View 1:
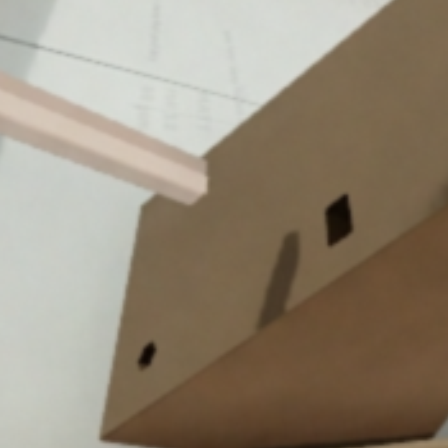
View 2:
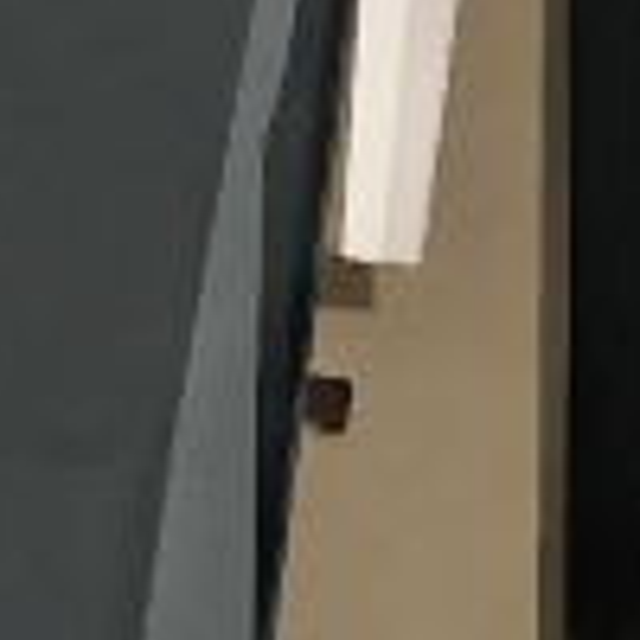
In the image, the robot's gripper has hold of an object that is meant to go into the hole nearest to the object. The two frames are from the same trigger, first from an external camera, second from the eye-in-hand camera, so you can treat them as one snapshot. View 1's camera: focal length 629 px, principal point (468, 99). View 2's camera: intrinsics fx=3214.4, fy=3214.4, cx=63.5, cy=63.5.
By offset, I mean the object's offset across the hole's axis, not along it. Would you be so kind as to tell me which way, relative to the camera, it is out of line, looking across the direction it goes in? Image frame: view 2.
Away from the camera
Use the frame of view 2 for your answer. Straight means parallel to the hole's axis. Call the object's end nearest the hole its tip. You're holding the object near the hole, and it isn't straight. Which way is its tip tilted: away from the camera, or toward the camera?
toward
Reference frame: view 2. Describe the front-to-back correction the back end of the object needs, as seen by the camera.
Leaning toward the camera
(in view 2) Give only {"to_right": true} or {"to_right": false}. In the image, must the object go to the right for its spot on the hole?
{"to_right": false}
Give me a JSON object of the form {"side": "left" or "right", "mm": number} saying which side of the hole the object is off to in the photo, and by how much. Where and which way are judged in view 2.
{"side": "right", "mm": 4.1}
